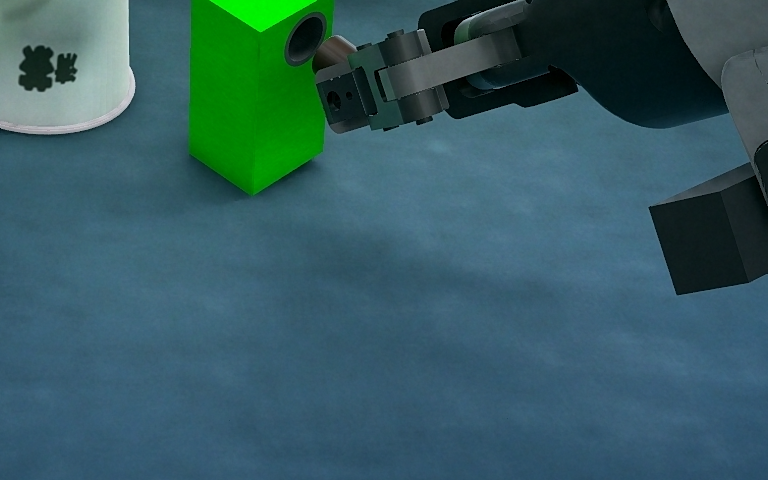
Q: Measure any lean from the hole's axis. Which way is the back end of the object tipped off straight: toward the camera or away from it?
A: The back end is tipped toward the camera.
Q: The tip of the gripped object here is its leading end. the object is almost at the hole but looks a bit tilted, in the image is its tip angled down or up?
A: its tip is angled up.
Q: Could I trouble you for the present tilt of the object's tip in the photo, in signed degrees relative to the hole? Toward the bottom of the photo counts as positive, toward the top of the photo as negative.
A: -3°
